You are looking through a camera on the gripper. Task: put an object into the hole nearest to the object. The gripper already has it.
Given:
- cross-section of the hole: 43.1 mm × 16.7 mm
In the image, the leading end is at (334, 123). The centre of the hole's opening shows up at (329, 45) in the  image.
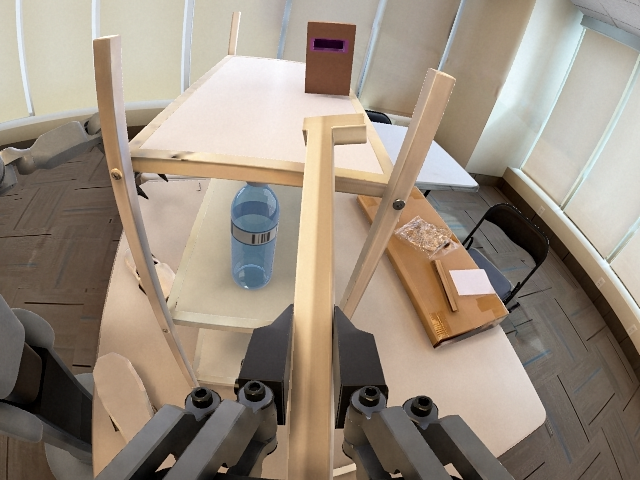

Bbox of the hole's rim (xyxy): [313, 38, 345, 51]
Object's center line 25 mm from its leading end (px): (335, 145)
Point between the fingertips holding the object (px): (313, 306)
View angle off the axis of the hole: 7°
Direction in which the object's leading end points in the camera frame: [0.02, -0.83, 0.55]
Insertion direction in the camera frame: [0.00, -0.69, 0.72]
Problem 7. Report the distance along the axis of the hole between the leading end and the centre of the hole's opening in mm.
Hard to tell from nearly end-on: probably 217 to 262 mm. A side view would help.
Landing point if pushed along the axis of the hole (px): (327, 63)
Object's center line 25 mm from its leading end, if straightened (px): (336, 137)
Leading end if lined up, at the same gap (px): (340, 86)
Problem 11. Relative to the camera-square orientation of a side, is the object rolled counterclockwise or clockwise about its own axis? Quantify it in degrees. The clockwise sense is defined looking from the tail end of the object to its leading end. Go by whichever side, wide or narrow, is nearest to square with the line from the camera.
Counterclockwise, 4°
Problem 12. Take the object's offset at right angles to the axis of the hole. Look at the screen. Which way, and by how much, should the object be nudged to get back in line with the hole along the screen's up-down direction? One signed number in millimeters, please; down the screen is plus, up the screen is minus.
-27.2 mm
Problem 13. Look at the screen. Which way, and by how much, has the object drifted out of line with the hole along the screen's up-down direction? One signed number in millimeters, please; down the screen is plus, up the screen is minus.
+27.2 mm
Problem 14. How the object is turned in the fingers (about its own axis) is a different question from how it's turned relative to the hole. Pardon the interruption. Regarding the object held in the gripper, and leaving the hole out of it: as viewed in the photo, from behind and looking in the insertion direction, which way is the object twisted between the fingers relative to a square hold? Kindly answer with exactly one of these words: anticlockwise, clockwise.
anticlockwise
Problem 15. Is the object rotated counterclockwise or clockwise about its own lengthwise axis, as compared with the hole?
Counterclockwise
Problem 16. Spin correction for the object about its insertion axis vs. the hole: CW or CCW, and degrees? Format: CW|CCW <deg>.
CW 10
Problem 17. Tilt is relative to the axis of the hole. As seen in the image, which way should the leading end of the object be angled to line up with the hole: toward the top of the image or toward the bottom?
bottom
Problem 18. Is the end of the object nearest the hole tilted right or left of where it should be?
right
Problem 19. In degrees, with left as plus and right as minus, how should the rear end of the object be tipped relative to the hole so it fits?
-2°
